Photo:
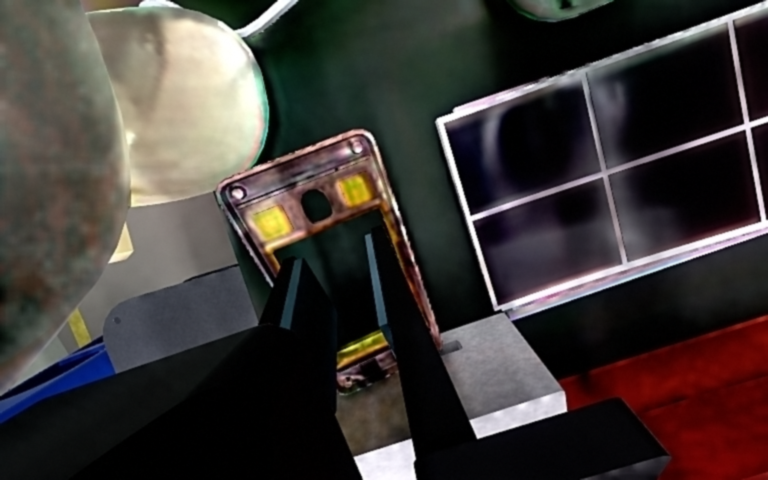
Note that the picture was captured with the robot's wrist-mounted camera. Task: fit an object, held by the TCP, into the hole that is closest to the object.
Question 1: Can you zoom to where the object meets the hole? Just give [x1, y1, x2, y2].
[120, 90, 490, 460]
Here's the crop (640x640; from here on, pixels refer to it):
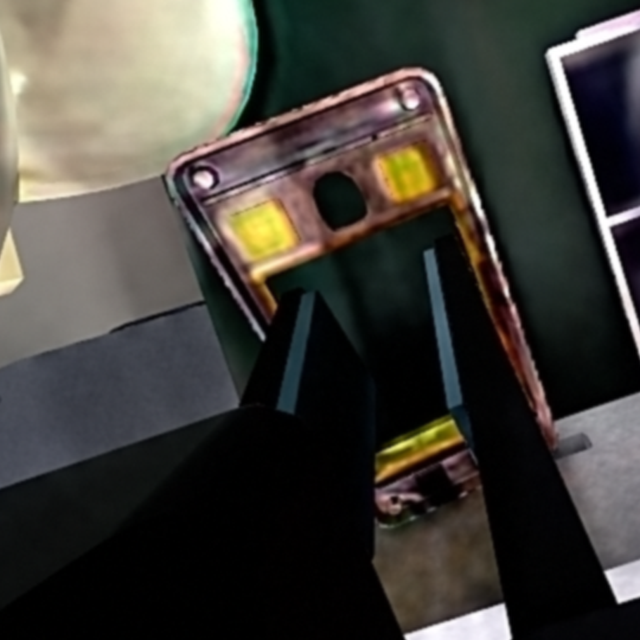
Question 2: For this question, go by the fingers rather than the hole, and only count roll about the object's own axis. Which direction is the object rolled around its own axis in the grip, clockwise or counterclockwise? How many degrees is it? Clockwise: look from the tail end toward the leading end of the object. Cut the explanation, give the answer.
Counterclockwise, 9°
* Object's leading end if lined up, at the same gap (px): (495, 469)
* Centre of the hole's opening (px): (495, 470)
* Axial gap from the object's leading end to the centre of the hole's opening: 0.5 mm
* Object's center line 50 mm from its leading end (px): (396, 324)
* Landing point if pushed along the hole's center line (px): (472, 486)
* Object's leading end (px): (471, 484)
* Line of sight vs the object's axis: 42°
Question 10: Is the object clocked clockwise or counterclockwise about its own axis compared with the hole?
Counterclockwise
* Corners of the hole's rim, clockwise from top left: (404, 492), (585, 431), (593, 447), (404, 510)
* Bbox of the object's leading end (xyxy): [386, 443, 557, 531]
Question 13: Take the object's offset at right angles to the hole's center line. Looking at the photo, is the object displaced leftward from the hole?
Yes
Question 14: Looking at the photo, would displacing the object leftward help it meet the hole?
No
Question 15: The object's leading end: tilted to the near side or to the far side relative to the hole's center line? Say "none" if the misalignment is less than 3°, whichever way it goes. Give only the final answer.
none
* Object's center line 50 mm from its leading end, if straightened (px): (394, 324)
